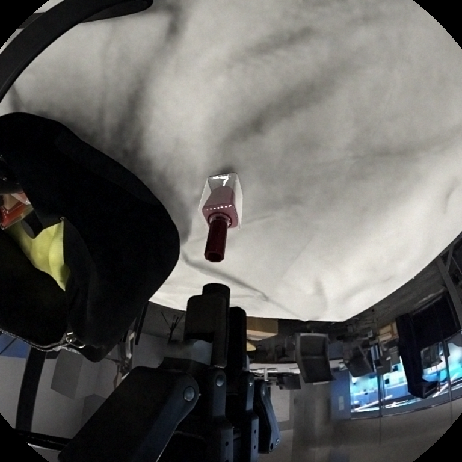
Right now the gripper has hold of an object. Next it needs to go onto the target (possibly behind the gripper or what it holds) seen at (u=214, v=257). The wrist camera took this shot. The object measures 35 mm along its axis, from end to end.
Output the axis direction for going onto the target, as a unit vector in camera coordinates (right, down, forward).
[0.07, -0.73, 0.68]

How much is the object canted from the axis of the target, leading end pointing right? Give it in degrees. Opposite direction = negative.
-1.7

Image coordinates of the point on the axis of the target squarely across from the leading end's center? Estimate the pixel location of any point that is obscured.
(210, 281)

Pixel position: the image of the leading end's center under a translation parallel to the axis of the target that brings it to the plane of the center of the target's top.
(219, 264)

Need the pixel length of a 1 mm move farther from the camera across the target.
0.9

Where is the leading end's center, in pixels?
(216, 288)

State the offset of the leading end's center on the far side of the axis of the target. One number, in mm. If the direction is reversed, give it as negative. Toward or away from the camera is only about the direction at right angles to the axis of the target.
8

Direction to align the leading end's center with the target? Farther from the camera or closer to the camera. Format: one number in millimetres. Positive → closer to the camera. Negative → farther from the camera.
8

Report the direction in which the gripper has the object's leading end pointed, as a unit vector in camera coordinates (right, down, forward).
[0.04, -0.74, 0.67]
